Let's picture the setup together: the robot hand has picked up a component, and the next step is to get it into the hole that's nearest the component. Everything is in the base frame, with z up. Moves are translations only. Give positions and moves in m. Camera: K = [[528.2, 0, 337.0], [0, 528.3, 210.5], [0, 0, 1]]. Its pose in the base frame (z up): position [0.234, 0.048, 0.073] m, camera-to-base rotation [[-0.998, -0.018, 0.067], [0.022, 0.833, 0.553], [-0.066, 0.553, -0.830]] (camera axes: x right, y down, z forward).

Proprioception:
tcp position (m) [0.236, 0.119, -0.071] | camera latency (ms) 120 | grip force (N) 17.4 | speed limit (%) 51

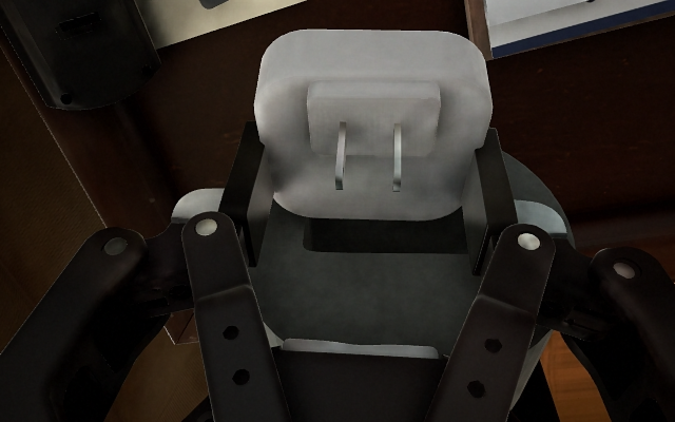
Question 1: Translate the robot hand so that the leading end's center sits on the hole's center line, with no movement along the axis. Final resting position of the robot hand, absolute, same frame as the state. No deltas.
[0.225, 0.121, -0.061]
